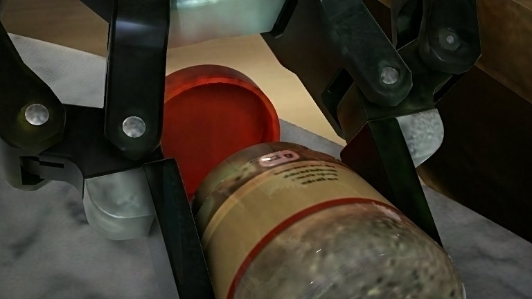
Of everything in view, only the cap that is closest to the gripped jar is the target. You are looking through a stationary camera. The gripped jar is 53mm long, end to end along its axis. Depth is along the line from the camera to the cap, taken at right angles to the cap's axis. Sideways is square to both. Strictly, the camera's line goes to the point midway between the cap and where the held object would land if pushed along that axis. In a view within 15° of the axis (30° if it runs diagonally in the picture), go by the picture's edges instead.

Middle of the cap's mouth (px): (208, 149)
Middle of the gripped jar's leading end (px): (265, 219)
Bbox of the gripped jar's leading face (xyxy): [184, 141, 341, 291]
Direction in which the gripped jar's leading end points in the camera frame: [-0.37, -0.39, 0.85]
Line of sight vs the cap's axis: 35.4°
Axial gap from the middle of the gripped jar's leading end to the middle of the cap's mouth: 40.4 mm
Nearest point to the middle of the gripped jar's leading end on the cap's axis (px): (263, 231)
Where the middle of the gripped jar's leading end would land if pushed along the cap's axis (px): (209, 137)
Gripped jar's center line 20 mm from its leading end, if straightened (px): (299, 270)

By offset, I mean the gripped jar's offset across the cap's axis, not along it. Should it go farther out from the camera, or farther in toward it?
Farther out from the camera, 2.8 mm.

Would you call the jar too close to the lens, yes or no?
Yes

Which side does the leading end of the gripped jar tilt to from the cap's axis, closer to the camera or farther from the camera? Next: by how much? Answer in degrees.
6.0° farther

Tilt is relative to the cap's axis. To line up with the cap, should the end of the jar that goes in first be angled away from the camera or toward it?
toward

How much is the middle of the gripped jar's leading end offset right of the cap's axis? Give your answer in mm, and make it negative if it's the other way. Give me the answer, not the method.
2.0

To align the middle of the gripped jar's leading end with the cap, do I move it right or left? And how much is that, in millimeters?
2.0 mm left
